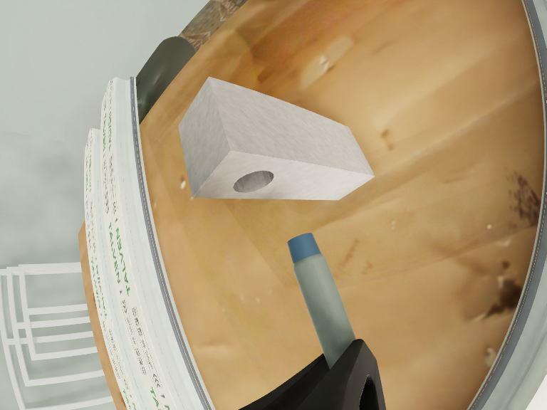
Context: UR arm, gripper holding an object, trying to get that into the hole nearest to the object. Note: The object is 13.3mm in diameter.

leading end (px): (299, 238)
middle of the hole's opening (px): (253, 182)
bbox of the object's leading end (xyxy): [286, 232, 312, 244]
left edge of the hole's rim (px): (233, 189)
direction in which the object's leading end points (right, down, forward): [-0.32, -0.88, 0.36]
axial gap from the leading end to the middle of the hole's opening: 28.9 mm
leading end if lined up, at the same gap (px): (275, 246)
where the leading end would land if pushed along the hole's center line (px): (276, 176)

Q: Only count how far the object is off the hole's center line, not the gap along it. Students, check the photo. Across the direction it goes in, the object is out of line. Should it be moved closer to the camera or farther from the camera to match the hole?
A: Closer

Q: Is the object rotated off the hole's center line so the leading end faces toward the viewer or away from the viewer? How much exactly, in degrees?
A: 2 degrees away

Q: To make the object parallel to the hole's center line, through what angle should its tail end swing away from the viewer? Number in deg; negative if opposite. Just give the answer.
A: 2
